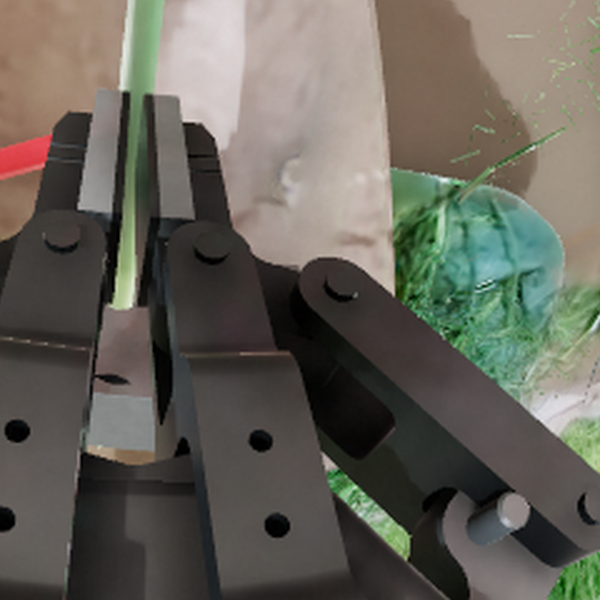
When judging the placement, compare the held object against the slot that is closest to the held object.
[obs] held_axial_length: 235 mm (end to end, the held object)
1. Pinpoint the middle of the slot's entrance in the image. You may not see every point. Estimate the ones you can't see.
(112, 378)
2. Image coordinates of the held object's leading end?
(118, 309)
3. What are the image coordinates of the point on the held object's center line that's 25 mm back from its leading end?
(115, 224)
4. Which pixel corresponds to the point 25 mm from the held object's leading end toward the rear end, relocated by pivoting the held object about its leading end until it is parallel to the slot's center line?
(116, 224)
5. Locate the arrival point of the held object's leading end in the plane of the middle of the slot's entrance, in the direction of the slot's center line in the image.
(120, 377)
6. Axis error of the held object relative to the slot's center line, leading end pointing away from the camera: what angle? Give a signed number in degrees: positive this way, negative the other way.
-0.3
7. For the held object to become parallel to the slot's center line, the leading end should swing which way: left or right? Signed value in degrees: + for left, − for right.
0.8
